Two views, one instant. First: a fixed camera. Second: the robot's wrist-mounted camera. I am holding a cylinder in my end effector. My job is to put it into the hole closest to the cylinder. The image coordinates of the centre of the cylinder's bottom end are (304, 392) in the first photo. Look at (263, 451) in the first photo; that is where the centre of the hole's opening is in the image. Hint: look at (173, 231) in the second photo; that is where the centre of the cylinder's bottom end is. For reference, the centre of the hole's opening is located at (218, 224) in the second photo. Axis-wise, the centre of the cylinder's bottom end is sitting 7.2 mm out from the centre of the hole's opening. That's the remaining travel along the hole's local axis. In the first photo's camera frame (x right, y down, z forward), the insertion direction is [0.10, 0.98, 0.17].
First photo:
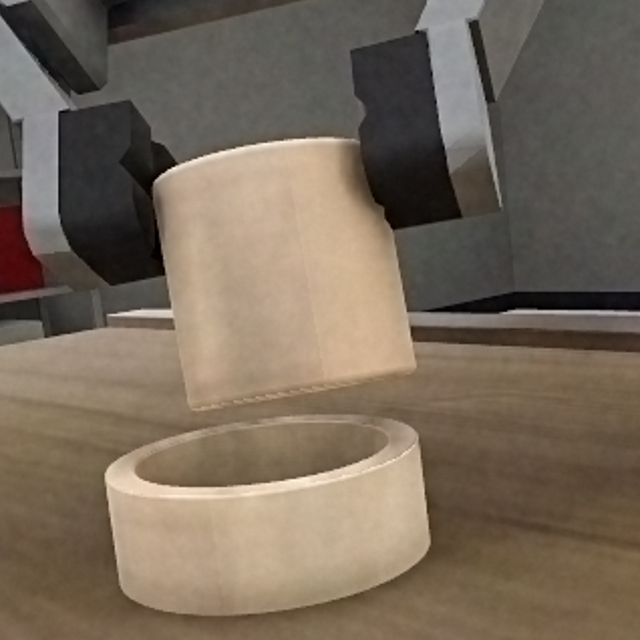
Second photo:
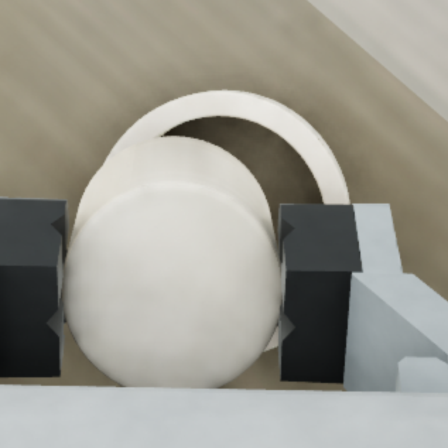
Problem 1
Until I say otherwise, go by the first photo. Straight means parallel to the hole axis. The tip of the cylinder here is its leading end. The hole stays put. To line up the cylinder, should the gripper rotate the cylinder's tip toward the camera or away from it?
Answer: Rotate the tip 11° away from the camera.

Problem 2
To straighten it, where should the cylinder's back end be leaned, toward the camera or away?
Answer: It should be leaned toward the camera.

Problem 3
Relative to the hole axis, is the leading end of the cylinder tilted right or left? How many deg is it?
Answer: right, 3°

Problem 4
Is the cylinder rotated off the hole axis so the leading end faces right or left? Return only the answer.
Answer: right

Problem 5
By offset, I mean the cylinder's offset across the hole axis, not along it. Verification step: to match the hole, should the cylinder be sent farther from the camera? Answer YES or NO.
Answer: YES

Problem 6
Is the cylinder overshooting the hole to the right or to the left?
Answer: right

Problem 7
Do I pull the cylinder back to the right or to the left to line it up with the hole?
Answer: left
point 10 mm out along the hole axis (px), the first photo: (253, 375)
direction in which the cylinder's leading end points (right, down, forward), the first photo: [0.17, 0.99, -0.01]
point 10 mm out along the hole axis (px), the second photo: (214, 231)
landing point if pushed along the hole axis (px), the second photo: (178, 226)
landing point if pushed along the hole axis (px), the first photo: (310, 447)
